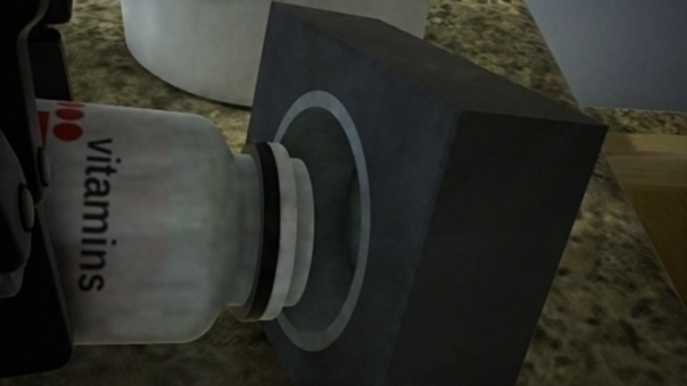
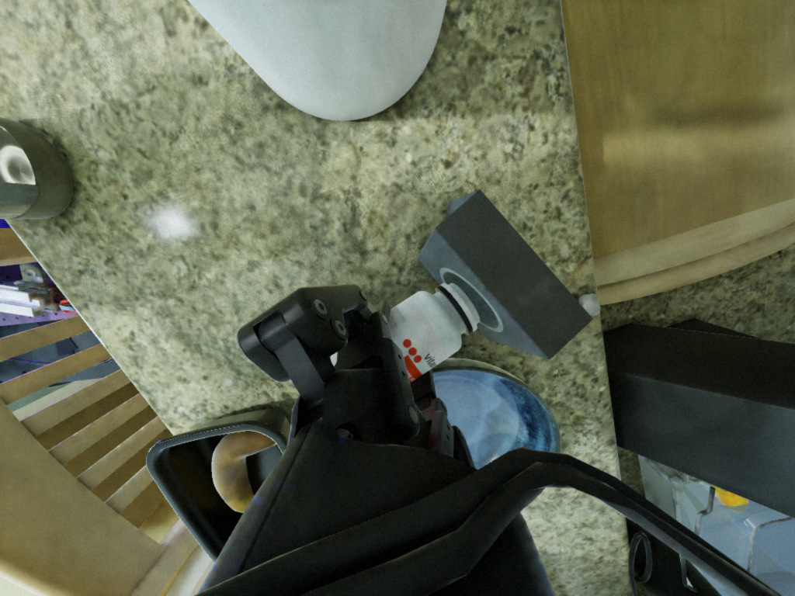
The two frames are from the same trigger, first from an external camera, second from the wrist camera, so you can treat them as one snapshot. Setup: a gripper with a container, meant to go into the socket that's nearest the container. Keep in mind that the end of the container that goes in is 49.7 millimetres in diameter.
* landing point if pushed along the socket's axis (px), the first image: (303, 231)
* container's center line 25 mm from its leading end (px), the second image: (435, 321)
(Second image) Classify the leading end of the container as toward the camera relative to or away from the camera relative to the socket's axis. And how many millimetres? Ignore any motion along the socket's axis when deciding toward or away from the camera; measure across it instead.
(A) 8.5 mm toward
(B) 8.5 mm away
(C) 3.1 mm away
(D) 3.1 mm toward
C
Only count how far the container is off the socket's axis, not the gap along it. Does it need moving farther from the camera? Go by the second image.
No.
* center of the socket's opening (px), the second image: (469, 300)
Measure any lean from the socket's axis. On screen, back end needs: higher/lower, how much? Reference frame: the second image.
Lower, 8.1°
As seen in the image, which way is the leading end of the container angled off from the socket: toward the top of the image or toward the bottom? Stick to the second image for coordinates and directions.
bottom
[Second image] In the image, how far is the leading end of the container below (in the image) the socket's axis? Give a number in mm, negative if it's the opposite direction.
-0.8
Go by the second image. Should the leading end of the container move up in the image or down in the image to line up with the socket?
down
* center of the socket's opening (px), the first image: (306, 219)
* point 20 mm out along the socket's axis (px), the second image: (448, 318)
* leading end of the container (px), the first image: (292, 231)
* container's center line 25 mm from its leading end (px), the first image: (182, 227)
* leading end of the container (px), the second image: (464, 302)
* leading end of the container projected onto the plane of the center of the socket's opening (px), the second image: (467, 300)
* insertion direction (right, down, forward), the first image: [0.89, 0.04, 0.46]
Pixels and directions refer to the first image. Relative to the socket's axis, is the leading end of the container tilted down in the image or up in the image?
down
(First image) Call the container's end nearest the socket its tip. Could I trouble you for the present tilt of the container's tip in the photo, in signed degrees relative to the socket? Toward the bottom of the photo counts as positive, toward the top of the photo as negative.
+1.5°
